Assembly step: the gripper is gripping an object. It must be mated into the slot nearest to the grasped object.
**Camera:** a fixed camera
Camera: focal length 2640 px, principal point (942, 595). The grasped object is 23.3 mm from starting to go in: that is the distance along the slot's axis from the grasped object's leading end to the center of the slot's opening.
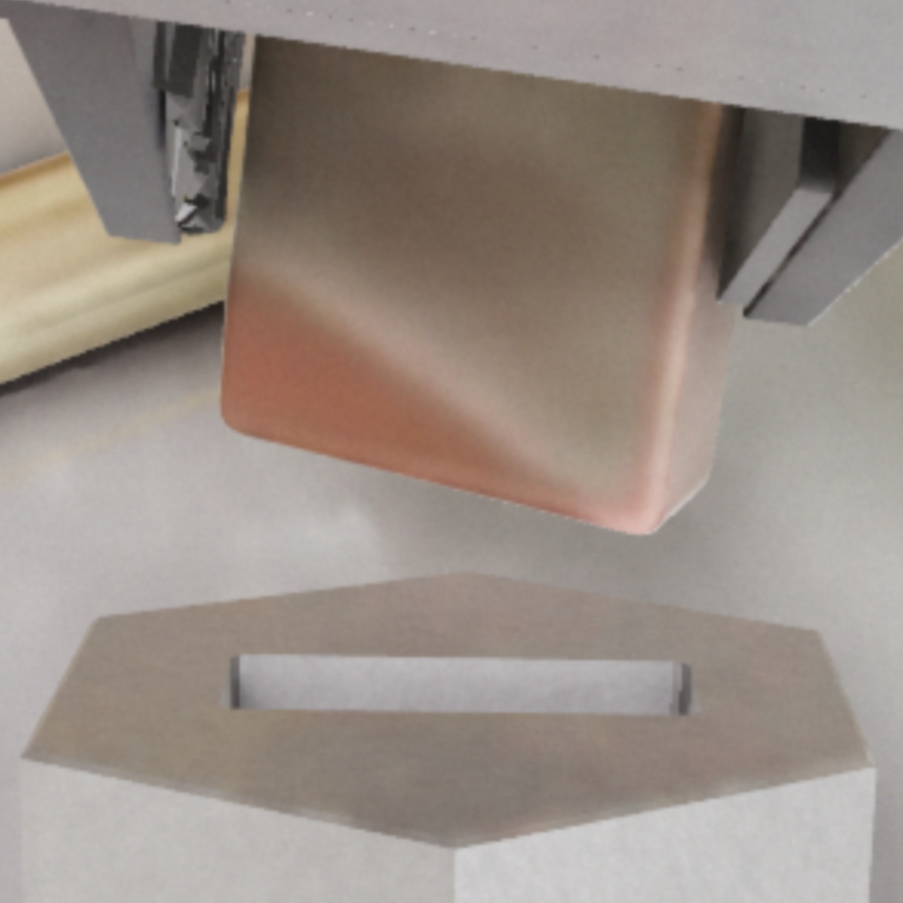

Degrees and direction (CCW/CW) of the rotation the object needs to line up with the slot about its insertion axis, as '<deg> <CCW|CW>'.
22 CCW
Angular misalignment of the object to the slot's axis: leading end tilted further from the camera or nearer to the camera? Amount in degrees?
Further, 9°
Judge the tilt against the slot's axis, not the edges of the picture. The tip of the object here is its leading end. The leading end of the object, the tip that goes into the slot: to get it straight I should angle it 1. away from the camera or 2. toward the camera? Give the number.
2
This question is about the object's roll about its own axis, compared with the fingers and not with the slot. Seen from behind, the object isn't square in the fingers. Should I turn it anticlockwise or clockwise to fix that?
anticlockwise
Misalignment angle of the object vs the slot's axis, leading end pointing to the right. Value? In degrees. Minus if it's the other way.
-5
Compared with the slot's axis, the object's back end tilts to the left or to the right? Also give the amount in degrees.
Right, 5°
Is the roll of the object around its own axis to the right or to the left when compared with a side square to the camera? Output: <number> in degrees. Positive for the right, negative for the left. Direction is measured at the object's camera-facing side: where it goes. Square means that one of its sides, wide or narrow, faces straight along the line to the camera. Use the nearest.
-21
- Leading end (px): (462, 463)
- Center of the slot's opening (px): (463, 684)
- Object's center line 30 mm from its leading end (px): (496, 174)
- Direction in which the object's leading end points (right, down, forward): [-0.18, 0.91, 0.38]
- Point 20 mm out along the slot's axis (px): (466, 495)
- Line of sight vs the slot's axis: 73°
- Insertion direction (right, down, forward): [-0.07, 0.96, 0.26]
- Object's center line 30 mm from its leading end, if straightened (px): (468, 163)
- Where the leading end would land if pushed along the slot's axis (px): (458, 685)
